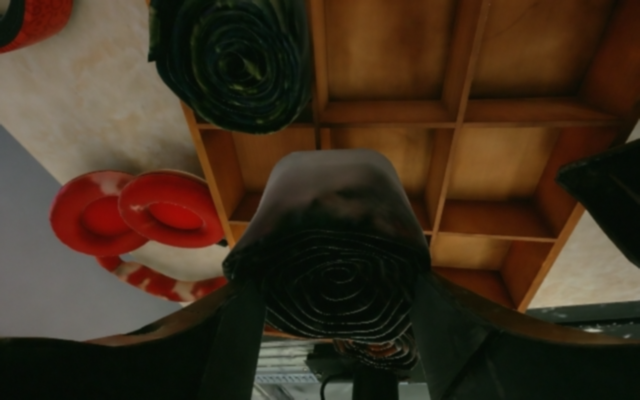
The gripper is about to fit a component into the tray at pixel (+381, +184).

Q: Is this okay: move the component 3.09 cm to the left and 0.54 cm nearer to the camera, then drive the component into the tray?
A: Not yet. That move goes the wrong way. Swing the component's tail end 7° to the left, pivoting on its leading end. Move the component 3.09 cm to the right and 0.54 cm nearer to the camera. Then push it straight in.
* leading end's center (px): (332, 206)
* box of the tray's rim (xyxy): [319, 126, 455, 231]
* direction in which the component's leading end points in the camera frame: [0.03, -0.56, 0.83]
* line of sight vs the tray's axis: 32°
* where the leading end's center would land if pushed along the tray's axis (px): (336, 187)
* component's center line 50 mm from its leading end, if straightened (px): (321, 264)
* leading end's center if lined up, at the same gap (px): (381, 203)
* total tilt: 7°
